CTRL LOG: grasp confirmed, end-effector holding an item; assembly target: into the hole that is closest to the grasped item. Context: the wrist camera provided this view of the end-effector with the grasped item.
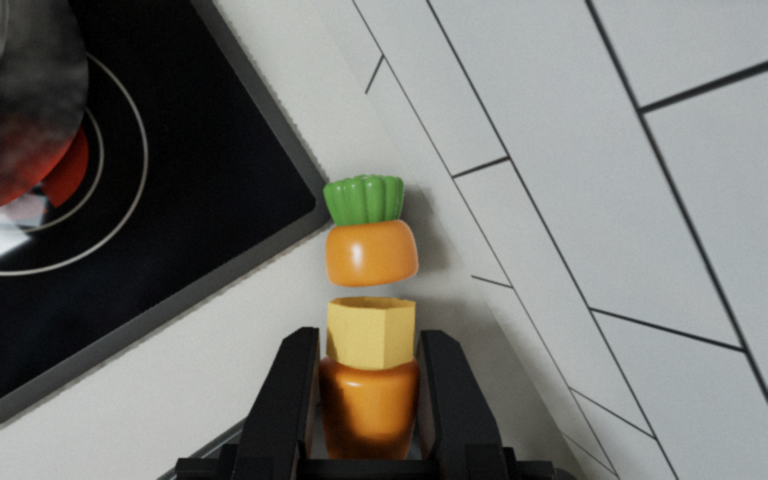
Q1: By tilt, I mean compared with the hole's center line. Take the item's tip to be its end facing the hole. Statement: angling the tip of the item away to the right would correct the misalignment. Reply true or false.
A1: false

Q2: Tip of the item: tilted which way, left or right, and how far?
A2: 9° to the right

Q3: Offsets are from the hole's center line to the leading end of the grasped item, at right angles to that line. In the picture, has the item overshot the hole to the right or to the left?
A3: It has overshot to the left.

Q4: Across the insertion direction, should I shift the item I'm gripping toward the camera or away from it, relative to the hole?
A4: I should shift it away from the camera.

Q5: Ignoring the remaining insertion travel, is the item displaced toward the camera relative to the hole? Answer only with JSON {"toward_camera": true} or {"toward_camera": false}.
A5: {"toward_camera": true}

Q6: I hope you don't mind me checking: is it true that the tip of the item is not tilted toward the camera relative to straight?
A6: Yes

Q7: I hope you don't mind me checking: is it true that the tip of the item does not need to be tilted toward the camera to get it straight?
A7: No

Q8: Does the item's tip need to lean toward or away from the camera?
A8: It needs to lean toward the camera.
